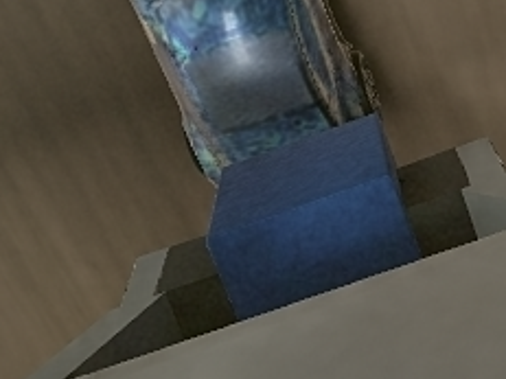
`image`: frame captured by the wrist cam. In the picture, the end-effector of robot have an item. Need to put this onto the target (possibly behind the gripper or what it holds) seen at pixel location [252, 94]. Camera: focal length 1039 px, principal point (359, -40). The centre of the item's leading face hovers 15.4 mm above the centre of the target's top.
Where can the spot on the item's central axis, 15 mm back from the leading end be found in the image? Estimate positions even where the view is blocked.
(329, 258)

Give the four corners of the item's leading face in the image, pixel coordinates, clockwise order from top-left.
(219, 167), (377, 110), (431, 256), (278, 311)

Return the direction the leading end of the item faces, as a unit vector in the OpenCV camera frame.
[-0.05, -0.18, 0.98]

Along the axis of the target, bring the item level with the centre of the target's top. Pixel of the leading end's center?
(324, 154)

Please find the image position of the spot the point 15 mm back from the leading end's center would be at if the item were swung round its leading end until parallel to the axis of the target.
(329, 279)

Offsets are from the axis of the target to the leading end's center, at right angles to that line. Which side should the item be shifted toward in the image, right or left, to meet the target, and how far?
Left, 12 mm

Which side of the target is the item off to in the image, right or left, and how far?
Right, 12 mm

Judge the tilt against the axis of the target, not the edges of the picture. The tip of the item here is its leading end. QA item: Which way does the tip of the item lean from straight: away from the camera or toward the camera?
The tip leans 13° away from the camera.

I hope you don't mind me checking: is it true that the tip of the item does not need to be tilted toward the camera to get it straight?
No

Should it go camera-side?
Yes.

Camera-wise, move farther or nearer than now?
Nearer

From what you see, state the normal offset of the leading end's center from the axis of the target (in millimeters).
16 mm
